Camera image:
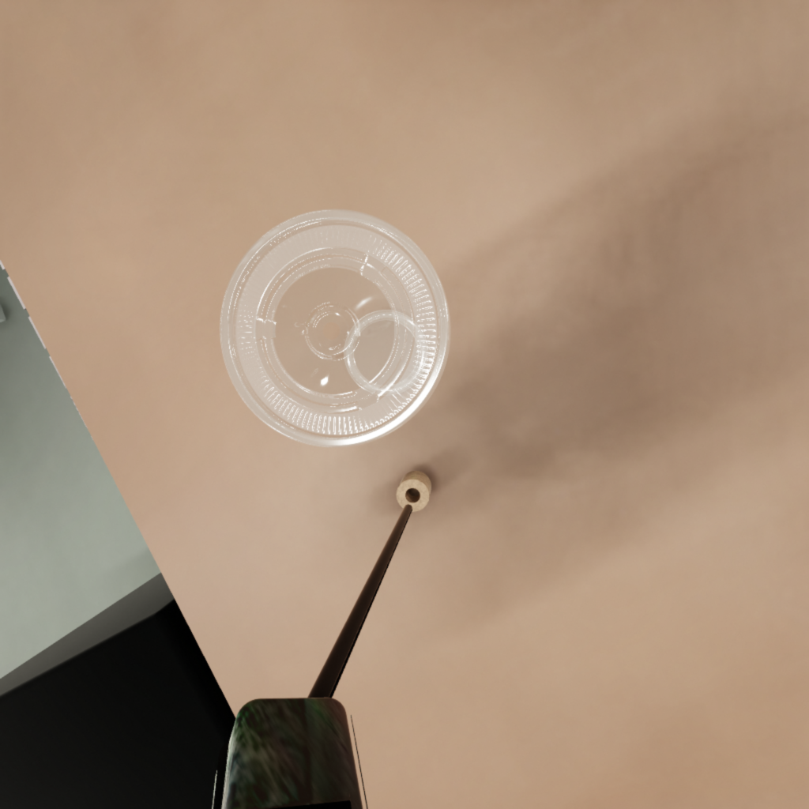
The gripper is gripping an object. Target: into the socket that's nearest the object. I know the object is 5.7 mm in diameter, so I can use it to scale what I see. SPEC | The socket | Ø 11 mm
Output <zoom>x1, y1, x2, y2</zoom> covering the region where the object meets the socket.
<zoom>350, 460, 450, 560</zoom>
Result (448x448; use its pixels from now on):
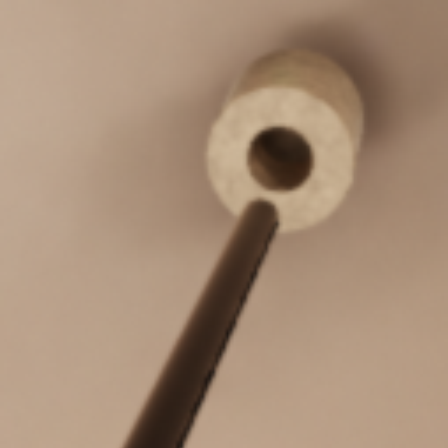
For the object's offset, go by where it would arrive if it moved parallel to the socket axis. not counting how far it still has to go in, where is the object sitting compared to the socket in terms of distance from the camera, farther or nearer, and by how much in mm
farther, 1.7 mm
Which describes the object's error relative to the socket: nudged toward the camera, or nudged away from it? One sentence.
It's nudged away from the camera.
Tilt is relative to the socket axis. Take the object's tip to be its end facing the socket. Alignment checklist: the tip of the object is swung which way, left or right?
right
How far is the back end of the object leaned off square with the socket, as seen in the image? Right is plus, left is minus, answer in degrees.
-2°
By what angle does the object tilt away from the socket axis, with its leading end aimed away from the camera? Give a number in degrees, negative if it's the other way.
1
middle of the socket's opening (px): (279, 159)
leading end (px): (260, 217)
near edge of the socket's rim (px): (290, 128)
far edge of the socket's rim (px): (269, 190)
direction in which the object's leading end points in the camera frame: [0.15, -0.04, 0.99]
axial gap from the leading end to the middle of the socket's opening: 24.6 mm
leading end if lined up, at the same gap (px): (263, 207)
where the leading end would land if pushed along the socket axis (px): (277, 169)
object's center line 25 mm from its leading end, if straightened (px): (240, 277)
